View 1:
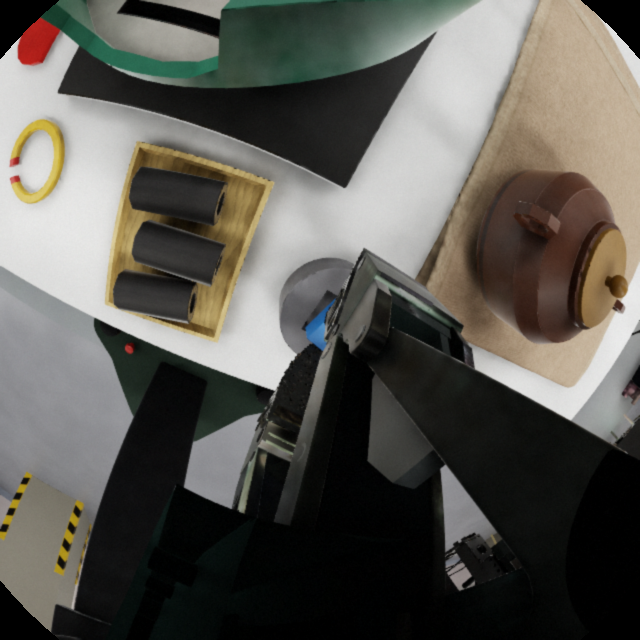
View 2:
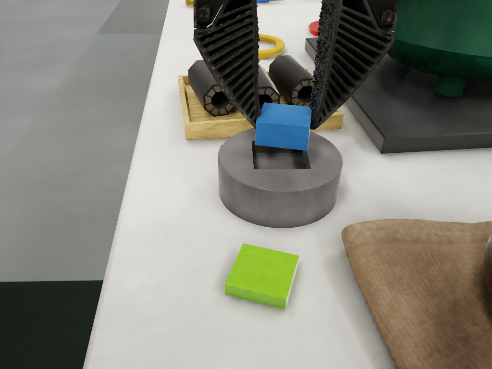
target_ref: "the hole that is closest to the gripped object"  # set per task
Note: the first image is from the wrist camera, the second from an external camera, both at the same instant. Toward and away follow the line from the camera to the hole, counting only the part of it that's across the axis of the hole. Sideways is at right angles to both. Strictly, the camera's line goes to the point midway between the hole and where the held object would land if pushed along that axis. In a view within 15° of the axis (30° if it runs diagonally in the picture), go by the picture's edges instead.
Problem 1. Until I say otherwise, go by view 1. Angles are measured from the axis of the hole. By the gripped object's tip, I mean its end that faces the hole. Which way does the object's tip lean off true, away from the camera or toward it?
Away
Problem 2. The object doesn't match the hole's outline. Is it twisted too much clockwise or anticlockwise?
clockwise
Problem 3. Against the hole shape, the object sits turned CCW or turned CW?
CW
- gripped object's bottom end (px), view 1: [336, 325]
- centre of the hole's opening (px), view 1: [333, 320]
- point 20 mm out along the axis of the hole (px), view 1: [341, 338]
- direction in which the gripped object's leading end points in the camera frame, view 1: [-0.10, -0.43, 0.90]
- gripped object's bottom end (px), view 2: [283, 137]
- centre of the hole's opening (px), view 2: [280, 154]
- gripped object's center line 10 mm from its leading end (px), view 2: [285, 117]
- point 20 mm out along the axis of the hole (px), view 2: [282, 117]
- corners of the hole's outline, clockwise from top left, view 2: [251, 140], [303, 140], [311, 169], [253, 169]
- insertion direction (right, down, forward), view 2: [-0.02, 0.82, 0.58]
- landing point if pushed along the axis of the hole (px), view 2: [282, 153]
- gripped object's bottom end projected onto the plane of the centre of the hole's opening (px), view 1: [333, 317]
